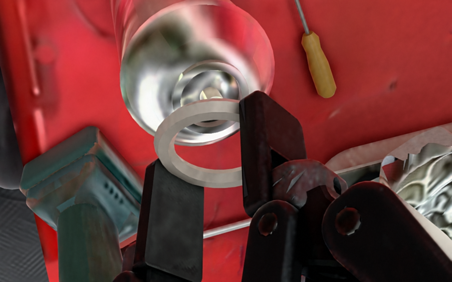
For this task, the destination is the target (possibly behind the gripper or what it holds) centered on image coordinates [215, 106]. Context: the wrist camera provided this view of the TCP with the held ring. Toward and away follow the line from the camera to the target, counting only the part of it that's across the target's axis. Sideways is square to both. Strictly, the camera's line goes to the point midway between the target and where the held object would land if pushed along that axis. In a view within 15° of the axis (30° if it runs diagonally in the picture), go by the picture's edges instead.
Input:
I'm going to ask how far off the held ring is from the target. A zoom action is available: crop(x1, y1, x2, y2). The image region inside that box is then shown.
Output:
crop(160, 40, 330, 210)
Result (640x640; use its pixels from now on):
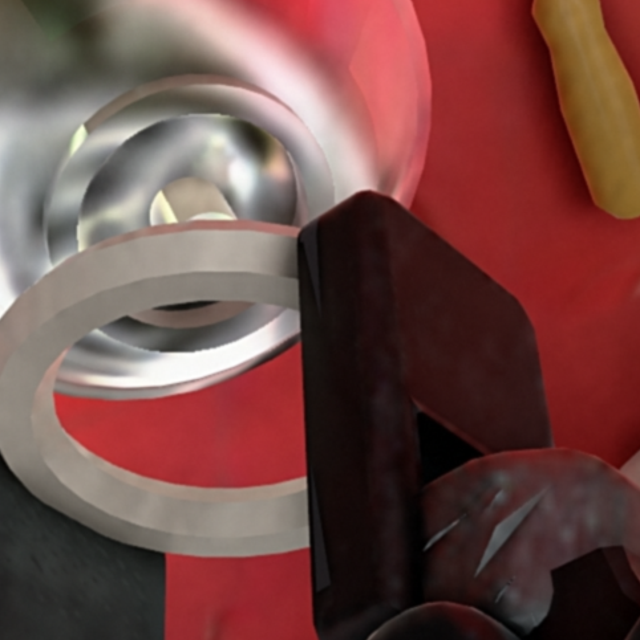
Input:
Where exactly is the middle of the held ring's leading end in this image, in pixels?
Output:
[222, 379]
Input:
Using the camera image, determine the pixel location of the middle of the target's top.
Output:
[207, 249]
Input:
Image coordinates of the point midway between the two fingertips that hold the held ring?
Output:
[226, 381]
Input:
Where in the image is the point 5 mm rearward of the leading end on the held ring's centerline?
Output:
[222, 424]
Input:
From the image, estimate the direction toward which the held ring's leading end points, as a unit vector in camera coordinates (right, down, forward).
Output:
[0.00, -0.76, 0.64]
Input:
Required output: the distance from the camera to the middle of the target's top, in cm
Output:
15.8 cm
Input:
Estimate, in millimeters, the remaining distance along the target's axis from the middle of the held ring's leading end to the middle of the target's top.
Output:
23.6 mm
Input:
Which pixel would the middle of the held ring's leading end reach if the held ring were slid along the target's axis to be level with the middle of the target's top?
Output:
[163, 256]
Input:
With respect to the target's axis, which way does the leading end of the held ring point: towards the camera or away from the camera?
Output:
Towards
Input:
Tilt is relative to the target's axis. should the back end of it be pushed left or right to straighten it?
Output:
right
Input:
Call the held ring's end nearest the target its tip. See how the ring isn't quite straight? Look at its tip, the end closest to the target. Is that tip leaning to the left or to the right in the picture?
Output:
Right
